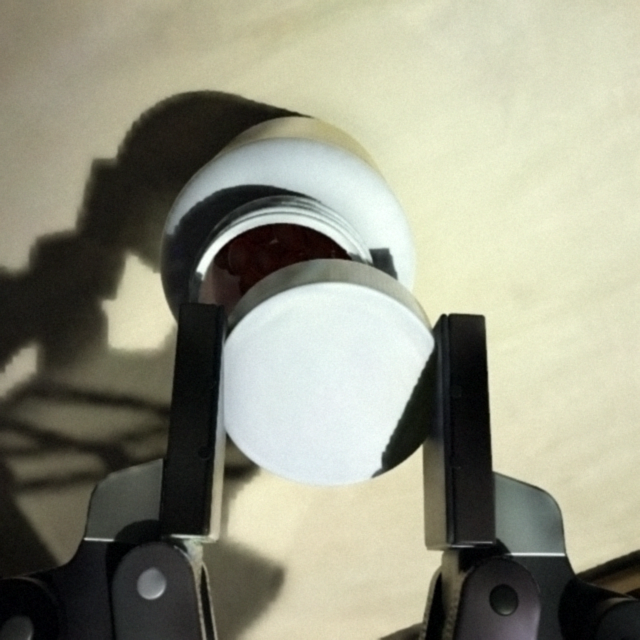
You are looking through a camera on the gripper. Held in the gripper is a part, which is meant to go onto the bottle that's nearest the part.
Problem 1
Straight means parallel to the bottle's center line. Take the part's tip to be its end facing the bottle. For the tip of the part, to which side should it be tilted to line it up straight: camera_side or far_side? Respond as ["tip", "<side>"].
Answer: ["tip", "far_side"]
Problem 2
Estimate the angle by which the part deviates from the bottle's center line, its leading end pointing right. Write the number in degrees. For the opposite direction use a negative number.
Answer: -1
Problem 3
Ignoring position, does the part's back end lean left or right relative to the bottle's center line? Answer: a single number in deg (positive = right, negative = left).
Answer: +1
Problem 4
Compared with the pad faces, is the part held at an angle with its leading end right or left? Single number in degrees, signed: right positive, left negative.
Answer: 0
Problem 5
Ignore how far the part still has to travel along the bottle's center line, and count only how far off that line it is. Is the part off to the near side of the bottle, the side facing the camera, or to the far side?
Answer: far
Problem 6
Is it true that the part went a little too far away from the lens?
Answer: Yes
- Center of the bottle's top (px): (282, 304)
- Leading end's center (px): (328, 361)
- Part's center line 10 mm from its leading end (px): (329, 387)
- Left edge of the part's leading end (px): (219, 357)
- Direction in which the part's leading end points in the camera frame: [-0.02, -0.40, 0.92]
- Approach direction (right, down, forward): [-0.01, -0.32, 0.95]
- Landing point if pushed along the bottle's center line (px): (327, 351)
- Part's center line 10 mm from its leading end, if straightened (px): (328, 383)
